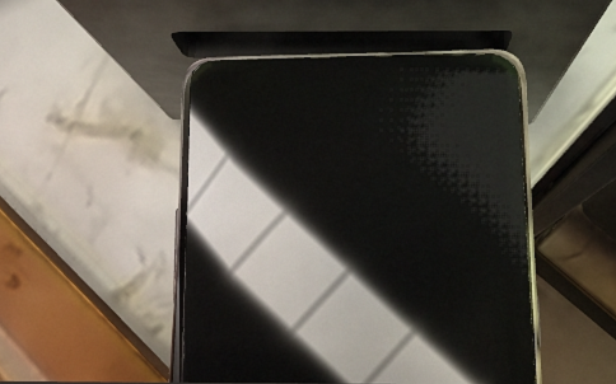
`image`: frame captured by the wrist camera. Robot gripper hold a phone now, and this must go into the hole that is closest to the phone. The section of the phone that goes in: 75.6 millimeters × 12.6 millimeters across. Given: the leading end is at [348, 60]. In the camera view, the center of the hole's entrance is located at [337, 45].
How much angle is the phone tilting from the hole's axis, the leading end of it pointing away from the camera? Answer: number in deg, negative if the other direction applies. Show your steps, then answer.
If it were straight, the phone would be seen about 66° from end-on
It's seen about 67° from end-on
Its back end leans 67 - 66 = 1° away from the camera, so its leading end points toward the camera
Final answer: -1
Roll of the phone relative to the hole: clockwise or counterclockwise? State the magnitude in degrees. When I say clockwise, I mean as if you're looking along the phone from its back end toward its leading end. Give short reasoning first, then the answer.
Across its leading end, its midline runs from [196, 64] to [507, 55]
Matched to the hole, that would run from [197, 67] to [508, 52]
So it's rolled about 2° clockwise
Final answer: clockwise, 2°
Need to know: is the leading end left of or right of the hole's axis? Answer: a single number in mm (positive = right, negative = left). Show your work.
Leading end at [348, 60], hole at [337, 45]
Gap along the axis ≈ 4.7 mm
Pushed straight in, it lands at [349, 40]
Its miss has a component of 12.3 px right
Scale that way ≈ 4.35 px/mm
Offset = 12.3 / 4.35 = 2.8 mm
Final answer: 2.8
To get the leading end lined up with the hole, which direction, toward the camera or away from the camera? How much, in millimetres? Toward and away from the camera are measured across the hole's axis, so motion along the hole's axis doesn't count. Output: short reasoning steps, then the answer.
Leading end at [348, 60], hole at [337, 45]
Gap along the axis ≈ 4.7 mm
Pushed straight in, it lands at [349, 40]
Its miss has a component of 5.2 px toward the camera
Scale that way ≈ 1.96 px/mm
Offset = 5.2 / 1.96 = 2.7 mm
Final answer: away, 2.7 mm
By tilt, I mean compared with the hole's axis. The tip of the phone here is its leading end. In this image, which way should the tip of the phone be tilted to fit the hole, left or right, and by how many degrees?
Right, 3 degrees
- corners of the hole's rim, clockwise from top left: [166, 31], [514, 30], [503, 58], [185, 58]
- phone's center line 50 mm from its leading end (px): [351, 280]
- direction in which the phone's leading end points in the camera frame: [0.00, -0.99, 0.16]
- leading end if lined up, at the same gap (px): [336, 64]
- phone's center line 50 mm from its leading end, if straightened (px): [338, 280]
